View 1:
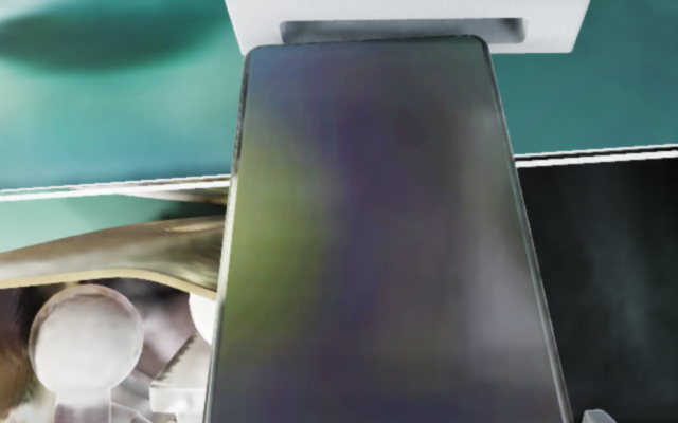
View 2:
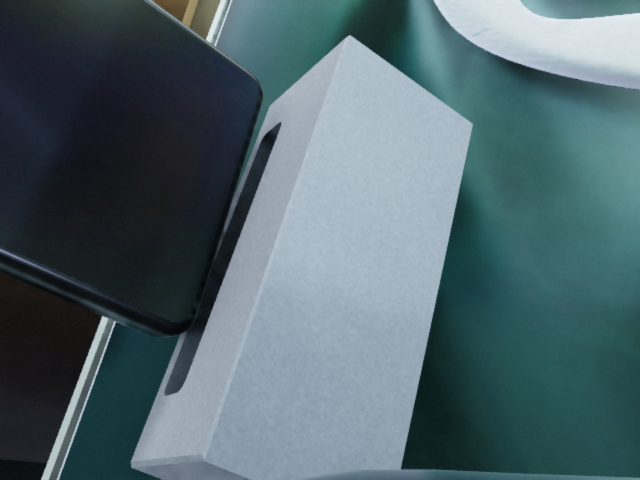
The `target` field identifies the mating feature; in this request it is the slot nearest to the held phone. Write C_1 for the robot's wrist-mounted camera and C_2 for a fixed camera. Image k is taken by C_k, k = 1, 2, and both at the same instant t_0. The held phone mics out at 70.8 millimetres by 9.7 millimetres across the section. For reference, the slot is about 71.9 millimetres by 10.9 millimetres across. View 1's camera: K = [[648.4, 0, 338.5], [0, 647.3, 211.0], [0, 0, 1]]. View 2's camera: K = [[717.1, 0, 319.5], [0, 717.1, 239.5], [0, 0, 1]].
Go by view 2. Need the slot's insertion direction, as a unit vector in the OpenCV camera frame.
[0.80, 0.46, 0.38]

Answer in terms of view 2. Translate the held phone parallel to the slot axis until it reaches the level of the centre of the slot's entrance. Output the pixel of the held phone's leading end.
(235, 213)

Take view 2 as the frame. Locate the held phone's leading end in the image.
(223, 206)

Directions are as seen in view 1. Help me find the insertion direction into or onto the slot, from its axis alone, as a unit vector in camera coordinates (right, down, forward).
[0.05, -0.89, 0.45]

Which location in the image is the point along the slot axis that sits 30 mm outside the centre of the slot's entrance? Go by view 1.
(400, 116)

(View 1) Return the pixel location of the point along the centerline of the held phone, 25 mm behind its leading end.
(368, 109)

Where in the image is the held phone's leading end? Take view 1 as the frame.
(365, 49)

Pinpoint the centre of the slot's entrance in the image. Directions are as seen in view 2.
(227, 247)

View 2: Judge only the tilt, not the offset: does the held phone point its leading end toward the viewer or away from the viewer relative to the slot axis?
Away

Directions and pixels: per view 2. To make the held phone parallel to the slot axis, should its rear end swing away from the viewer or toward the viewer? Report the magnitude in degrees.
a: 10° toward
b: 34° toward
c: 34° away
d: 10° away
d

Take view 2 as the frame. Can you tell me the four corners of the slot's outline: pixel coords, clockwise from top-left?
(262, 136), (283, 118), (181, 391), (162, 397)

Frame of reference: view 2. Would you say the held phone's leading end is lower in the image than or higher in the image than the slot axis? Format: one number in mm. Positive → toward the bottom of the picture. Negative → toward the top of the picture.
-8

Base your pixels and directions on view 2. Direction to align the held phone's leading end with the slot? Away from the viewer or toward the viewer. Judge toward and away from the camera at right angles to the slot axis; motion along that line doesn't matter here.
Toward

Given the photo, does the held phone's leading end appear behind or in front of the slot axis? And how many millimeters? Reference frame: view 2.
8 mm behind

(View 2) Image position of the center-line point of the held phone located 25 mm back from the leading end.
(134, 154)

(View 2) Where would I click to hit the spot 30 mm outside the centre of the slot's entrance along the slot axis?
(108, 183)

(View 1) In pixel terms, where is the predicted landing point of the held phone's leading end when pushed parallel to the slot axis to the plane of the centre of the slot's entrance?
(365, 40)

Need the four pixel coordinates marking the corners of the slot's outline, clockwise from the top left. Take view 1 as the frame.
(277, 20), (530, 17), (523, 43), (283, 46)

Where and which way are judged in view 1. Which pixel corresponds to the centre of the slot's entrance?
(401, 32)
